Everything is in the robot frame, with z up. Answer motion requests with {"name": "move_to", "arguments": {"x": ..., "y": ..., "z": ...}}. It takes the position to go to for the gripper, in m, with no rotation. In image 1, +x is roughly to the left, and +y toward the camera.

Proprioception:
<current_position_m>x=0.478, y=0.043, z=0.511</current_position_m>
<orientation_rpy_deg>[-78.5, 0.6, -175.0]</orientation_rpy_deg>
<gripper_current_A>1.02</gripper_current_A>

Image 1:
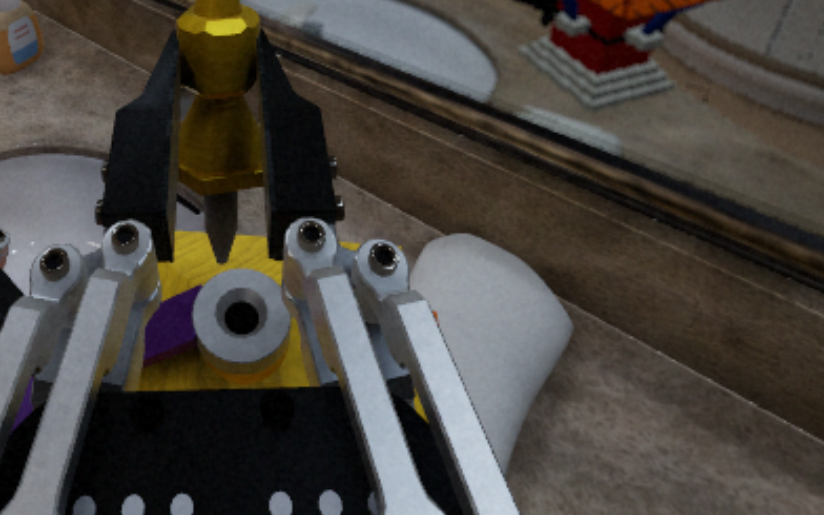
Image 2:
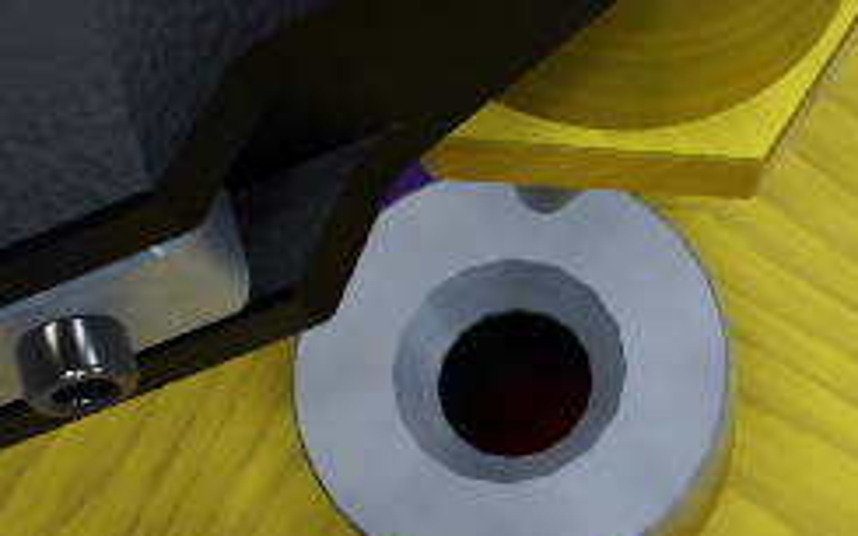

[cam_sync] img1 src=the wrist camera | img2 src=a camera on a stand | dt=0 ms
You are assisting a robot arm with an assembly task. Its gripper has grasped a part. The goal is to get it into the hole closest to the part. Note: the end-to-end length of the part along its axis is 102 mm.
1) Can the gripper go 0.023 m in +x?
{"name": "move_to", "arguments": {"x": 0.501, "y": 0.043, "z": 0.511}}

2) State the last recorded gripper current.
1.02 A
